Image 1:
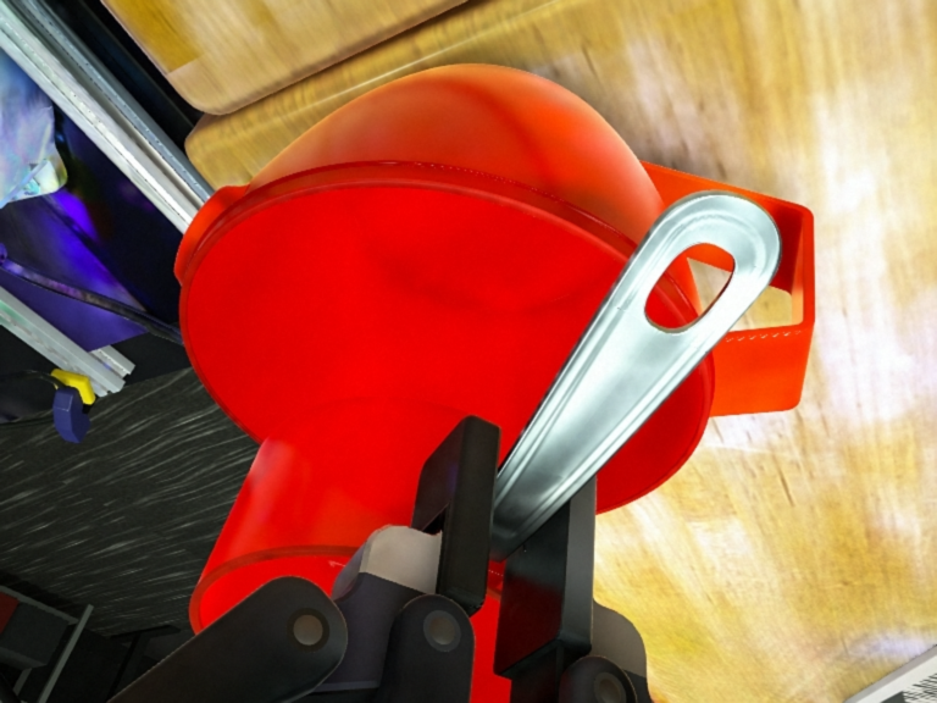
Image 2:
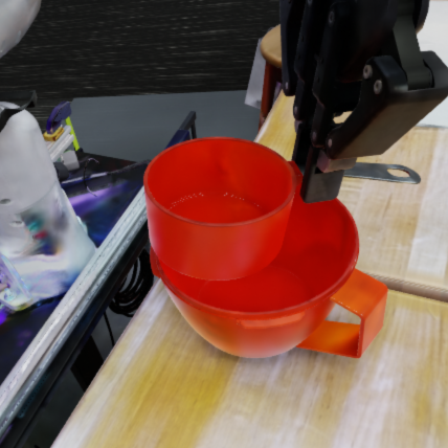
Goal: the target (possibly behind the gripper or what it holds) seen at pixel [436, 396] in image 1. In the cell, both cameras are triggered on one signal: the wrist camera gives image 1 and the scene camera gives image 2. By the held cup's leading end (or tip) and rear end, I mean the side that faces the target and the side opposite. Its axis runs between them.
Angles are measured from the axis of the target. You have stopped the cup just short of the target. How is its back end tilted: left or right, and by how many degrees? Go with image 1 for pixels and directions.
Right, 2°
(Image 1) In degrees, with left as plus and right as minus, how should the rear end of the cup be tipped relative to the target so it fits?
+2°
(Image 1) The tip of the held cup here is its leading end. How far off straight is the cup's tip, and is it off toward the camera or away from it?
7°, away from the camera
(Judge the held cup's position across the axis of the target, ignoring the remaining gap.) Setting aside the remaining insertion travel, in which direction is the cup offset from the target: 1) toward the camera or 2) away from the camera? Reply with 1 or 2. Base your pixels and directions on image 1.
2
